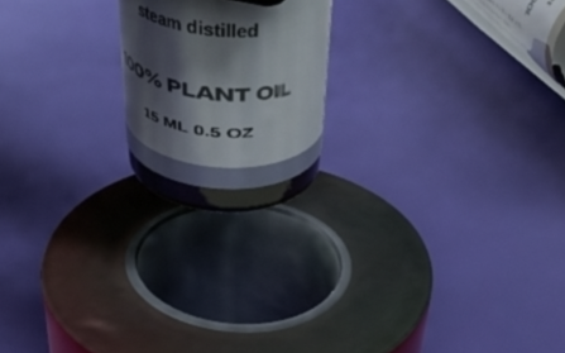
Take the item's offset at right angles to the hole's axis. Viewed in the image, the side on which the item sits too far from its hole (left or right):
Left
